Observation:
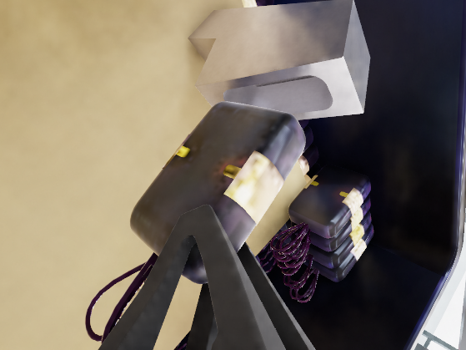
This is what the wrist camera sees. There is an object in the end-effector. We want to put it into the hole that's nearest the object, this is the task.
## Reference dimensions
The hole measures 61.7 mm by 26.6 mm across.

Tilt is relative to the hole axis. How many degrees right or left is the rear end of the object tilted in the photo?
17° left.

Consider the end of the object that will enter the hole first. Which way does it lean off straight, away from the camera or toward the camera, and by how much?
Toward the camera, 10°

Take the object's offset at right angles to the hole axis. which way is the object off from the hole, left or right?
left
